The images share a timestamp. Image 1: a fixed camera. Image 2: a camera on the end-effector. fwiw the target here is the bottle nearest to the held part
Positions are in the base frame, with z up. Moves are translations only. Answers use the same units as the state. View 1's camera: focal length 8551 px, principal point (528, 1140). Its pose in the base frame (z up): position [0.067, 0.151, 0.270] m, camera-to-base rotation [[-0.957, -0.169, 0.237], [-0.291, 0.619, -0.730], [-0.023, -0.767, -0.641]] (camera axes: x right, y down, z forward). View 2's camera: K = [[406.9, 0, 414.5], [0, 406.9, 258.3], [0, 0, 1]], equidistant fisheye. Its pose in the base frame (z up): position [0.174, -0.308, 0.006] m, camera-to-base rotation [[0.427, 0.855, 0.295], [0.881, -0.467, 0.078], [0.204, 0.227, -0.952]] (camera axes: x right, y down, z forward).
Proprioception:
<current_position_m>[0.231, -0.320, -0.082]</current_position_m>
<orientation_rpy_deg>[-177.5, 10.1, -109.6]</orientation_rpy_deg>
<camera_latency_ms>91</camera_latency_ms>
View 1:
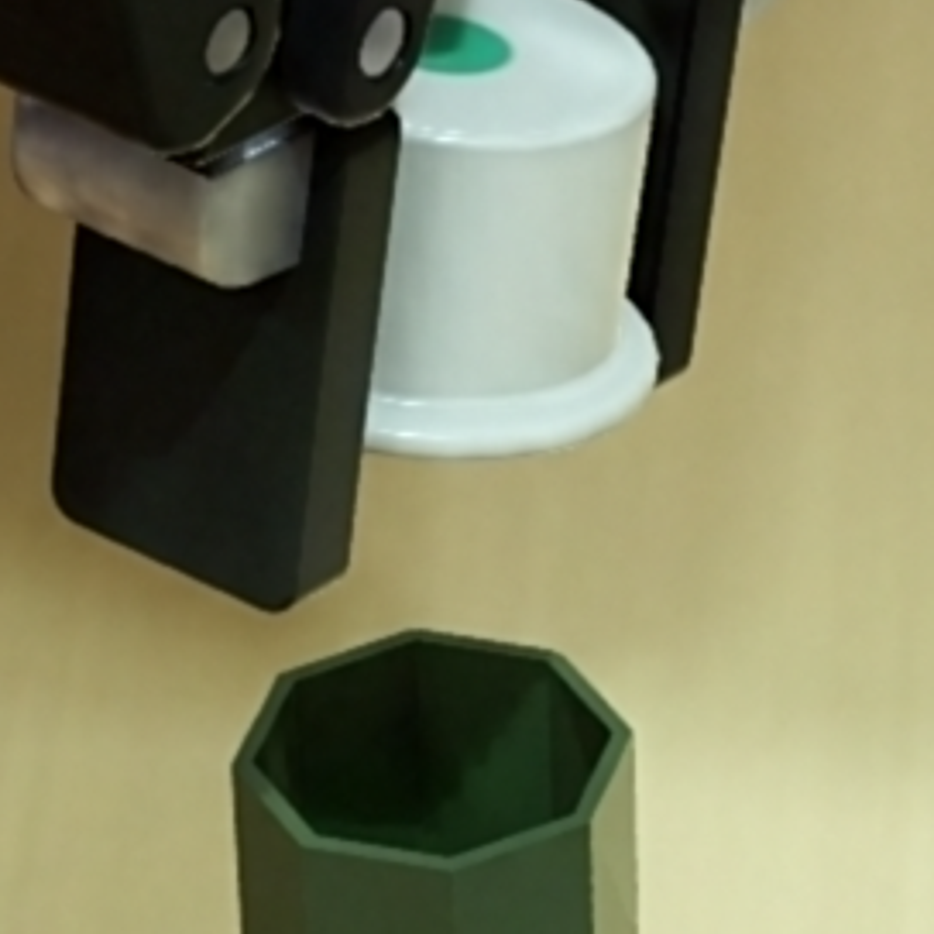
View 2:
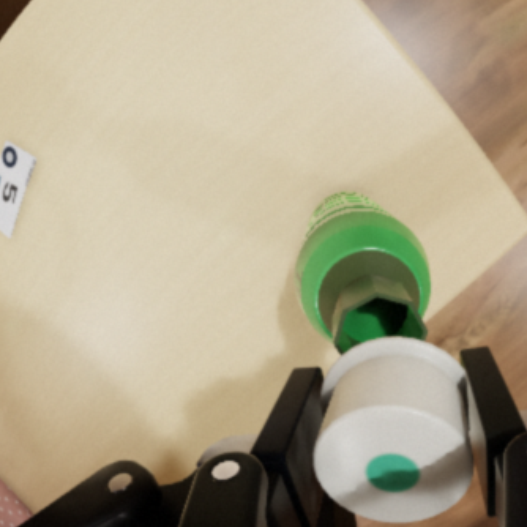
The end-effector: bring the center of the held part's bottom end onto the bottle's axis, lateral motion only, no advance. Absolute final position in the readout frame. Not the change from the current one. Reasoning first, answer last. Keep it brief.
Now at [0.231, -0.320, -0.082]
Move by [-0.002, 0.002, 0.000]
x: 0.231 - 0.002 = 0.229
y: -0.320 + 0.002 = -0.318
z: -0.082 + 0.000 = -0.082
Answer: [0.229, -0.318, -0.082]
